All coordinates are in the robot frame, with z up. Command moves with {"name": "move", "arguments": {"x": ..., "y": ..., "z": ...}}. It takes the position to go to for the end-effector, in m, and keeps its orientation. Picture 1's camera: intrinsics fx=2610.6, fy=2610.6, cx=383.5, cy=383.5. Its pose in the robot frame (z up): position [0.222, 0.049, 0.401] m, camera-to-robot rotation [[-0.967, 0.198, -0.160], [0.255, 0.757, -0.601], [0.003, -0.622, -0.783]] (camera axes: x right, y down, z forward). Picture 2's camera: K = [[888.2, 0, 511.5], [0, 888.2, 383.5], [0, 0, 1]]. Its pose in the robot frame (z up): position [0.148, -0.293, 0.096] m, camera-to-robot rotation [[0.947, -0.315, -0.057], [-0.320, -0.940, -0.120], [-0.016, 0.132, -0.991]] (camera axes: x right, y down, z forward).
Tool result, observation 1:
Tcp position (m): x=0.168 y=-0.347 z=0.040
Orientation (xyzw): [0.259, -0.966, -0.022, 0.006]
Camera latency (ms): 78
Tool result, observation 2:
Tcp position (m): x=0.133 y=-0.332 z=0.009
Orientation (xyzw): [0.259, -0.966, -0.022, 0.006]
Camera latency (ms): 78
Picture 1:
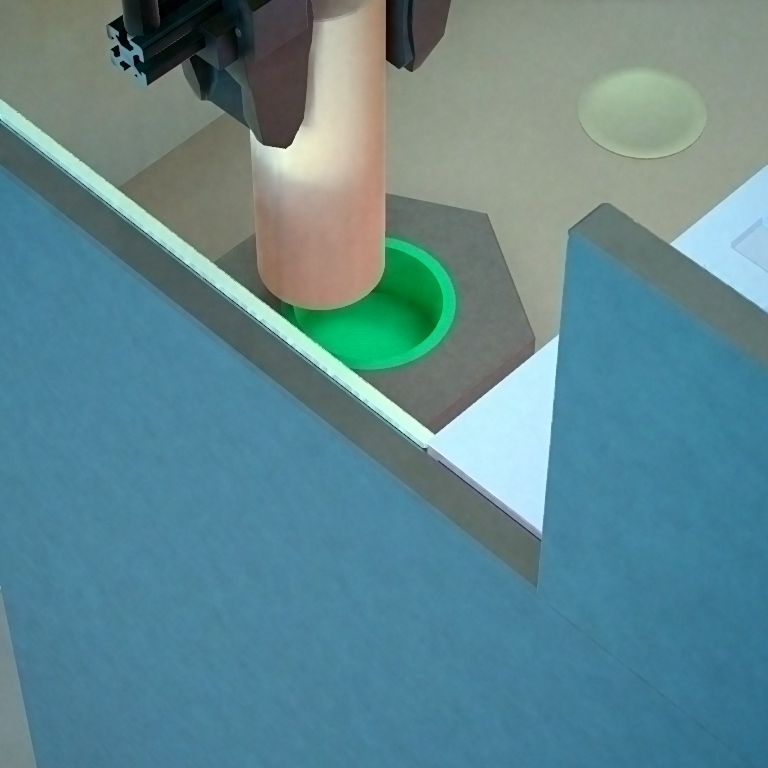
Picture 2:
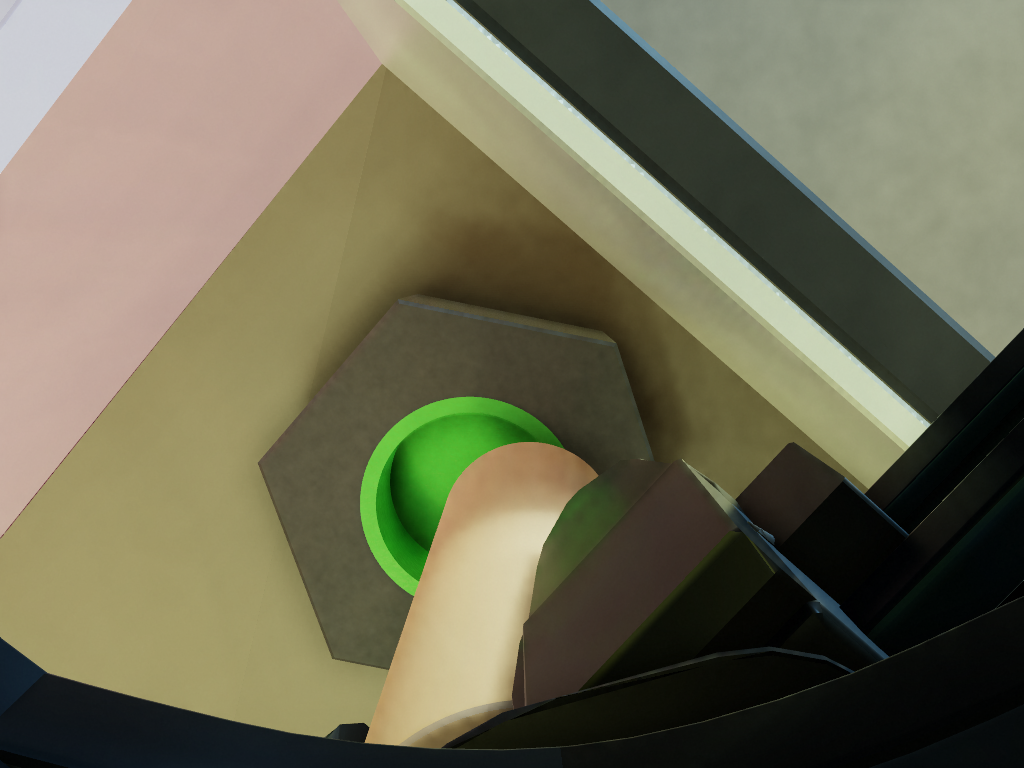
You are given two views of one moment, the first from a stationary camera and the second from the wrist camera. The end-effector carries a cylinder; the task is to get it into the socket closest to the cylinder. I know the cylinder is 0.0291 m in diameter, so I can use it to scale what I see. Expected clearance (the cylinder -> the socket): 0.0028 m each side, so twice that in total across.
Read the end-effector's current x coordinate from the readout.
0.133

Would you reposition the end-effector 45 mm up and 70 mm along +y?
{"name": "move", "arguments": {"x": 0.133, "y": -0.262, "z": 0.054}}

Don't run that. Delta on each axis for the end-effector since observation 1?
x=-0.035 y=0.015 z=-0.031

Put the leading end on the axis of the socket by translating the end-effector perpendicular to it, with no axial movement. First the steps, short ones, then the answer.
Now at x=0.133 y=-0.332 z=0.009
Move by x=-0.010 y=0.003 z=0.000
x: 0.133 - 0.010 = 0.123
y: -0.332 + 0.003 = -0.329
z: 0.009 + 0.000 = 0.009
=> {"name": "move", "arguments": {"x": 0.123, "y": -0.329, "z": 0.009}}
